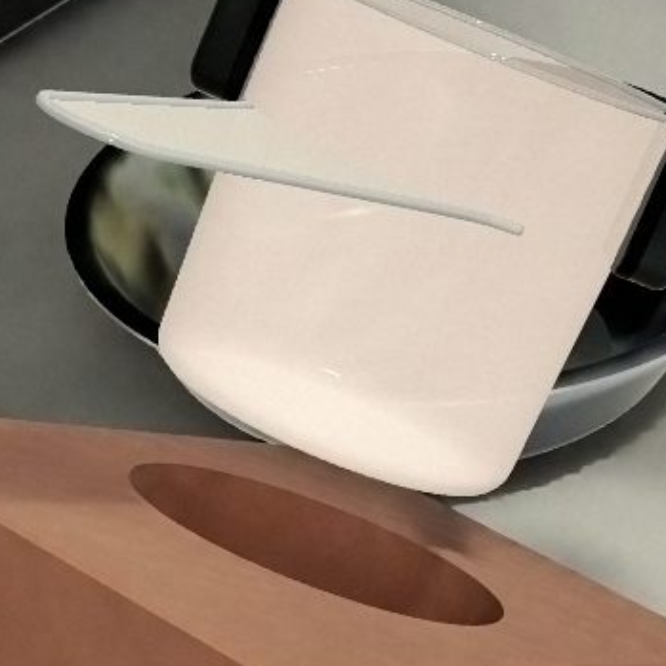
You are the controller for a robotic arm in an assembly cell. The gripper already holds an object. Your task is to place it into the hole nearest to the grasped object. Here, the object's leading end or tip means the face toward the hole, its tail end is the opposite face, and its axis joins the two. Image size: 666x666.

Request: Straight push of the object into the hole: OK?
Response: Not yet. Tilt the object's tail end 2° to the left and 2° further from the camera, pivoting on its leading end. Move the object 4.0 mm to the right and 1.3 mm nearer to the camera. Then guide it straight in.
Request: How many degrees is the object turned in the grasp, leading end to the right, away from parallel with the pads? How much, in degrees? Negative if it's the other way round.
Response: 1
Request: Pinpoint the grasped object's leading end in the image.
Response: [324, 421]
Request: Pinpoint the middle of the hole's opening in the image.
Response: [316, 541]
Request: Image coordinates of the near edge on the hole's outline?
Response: [301, 582]
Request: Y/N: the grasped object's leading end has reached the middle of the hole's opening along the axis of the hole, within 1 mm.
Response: no
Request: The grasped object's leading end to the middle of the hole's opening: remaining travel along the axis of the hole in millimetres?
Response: 13.4 mm
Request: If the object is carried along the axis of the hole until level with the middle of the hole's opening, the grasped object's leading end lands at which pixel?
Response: [284, 526]
